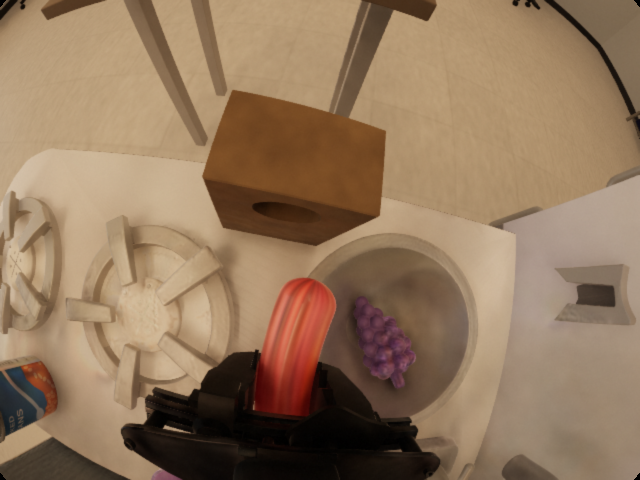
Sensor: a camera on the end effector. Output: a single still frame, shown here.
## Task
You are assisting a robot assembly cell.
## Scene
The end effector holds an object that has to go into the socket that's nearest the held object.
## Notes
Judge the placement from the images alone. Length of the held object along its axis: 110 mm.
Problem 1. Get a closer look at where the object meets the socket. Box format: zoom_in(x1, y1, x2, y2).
zoom_in(130, 110, 500, 480)
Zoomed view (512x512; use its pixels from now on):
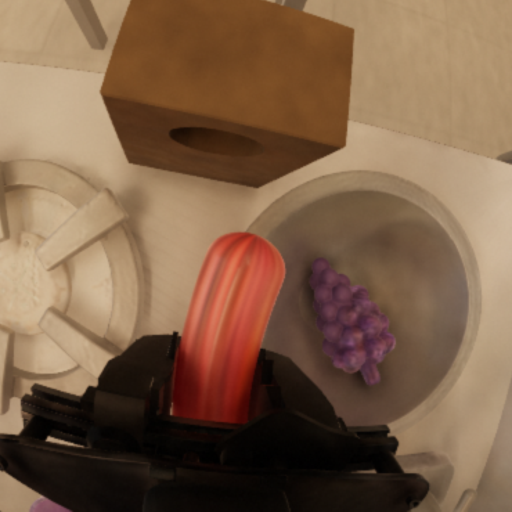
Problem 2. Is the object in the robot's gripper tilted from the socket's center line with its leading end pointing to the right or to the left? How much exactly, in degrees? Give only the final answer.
1 degree left
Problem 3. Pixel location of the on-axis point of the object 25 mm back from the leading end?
(236, 308)
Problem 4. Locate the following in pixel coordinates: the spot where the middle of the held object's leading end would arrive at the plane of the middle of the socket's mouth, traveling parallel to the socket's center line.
(259, 153)
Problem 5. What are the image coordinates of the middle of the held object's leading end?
(246, 232)
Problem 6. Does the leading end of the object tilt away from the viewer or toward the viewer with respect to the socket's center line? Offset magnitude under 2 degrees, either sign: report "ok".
Toward
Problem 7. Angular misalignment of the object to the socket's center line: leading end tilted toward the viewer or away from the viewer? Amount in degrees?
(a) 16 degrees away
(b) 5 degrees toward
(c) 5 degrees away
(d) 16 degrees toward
b
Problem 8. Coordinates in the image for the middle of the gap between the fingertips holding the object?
(214, 369)
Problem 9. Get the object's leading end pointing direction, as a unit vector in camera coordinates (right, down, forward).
[0.14, -0.99, 0.10]
